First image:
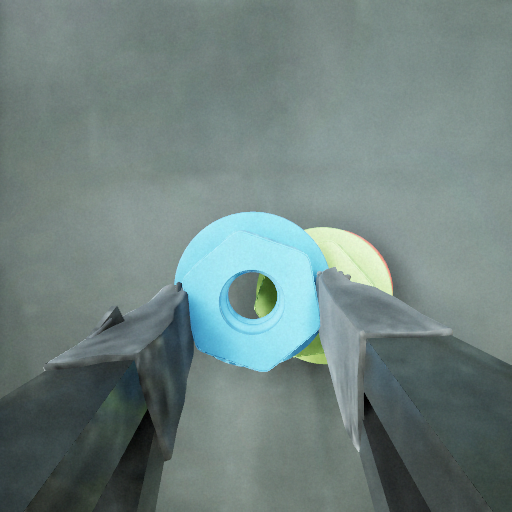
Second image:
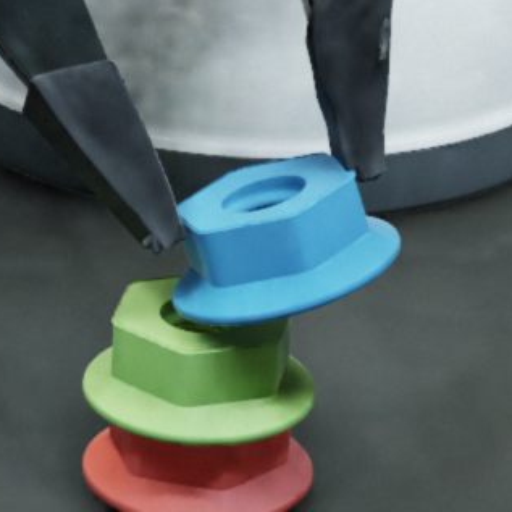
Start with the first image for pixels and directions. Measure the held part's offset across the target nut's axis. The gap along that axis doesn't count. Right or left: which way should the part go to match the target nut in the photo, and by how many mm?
Right, 12 mm

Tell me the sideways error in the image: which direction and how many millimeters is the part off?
Left, 12 mm

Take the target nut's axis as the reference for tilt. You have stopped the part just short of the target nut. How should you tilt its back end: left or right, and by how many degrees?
Left, 18°

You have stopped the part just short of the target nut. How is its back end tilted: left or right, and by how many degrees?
Right, 18°

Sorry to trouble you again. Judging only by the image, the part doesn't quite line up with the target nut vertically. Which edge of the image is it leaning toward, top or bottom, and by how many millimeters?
Top, 2 mm

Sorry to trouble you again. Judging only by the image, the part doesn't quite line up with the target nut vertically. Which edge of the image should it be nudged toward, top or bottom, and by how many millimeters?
Bottom, 2 mm

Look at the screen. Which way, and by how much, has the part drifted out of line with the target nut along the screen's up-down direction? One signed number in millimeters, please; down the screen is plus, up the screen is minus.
-2 mm

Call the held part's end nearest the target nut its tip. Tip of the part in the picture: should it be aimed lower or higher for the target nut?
lower

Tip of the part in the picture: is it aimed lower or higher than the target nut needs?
higher
